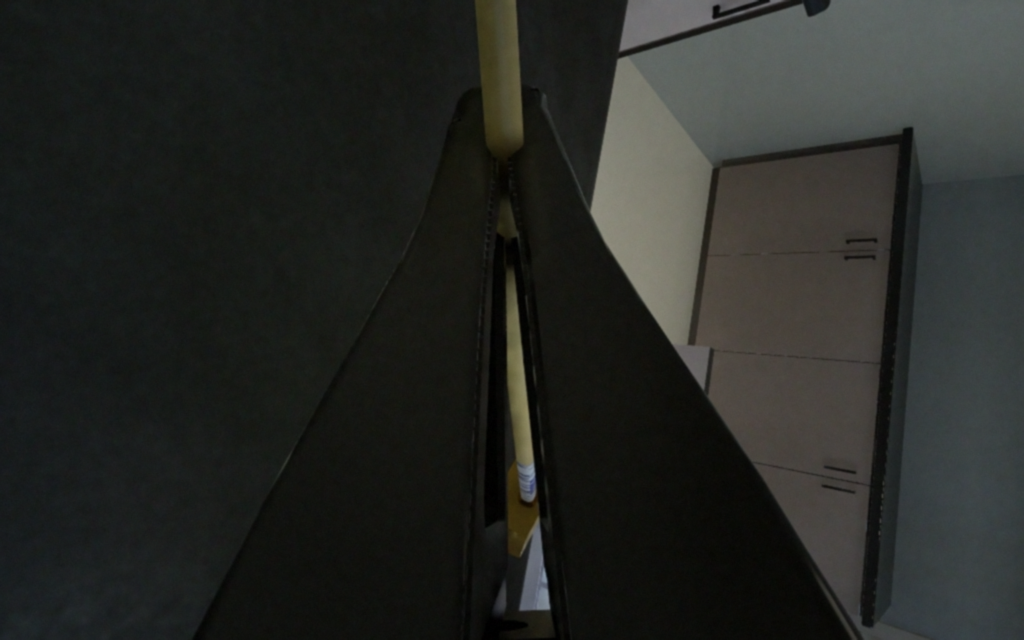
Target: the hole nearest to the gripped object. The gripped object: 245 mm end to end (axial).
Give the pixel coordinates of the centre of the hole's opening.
(527, 496)
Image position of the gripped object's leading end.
(528, 494)
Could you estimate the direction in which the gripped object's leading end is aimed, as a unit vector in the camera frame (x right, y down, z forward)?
[0.04, 0.48, 0.88]
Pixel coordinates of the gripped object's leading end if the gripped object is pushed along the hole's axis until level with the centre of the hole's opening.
(527, 496)
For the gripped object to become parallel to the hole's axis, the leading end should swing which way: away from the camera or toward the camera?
toward
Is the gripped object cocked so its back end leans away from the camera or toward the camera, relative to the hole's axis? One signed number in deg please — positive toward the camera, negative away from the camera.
5.7
